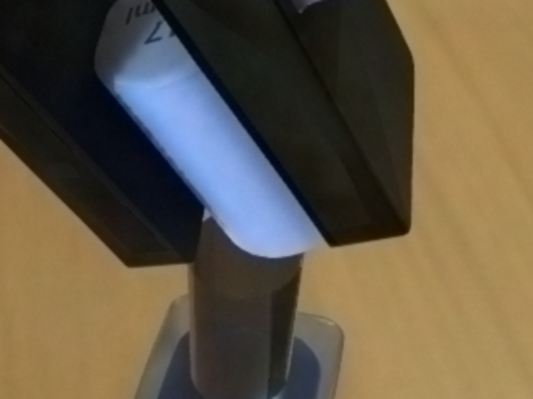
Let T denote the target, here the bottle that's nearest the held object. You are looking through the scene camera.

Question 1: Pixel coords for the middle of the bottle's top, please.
[245, 250]
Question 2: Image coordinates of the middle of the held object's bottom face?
[293, 188]
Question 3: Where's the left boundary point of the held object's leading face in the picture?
[222, 205]
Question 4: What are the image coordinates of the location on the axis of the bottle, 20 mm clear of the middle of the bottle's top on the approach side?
[247, 115]
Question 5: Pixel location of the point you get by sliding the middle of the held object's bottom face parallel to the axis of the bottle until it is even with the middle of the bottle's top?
[289, 231]
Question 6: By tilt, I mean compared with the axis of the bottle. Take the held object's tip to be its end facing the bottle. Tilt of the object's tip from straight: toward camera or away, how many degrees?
Away, 7°
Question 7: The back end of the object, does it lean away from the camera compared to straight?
No
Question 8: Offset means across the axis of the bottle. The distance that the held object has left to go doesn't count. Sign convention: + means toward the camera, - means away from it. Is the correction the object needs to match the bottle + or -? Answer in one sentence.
The correction is +.
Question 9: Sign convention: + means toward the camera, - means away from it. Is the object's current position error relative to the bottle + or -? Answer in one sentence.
The error is -.
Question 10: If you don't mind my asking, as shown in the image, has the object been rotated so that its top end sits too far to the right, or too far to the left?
Its top end sits 25° too far to the left.
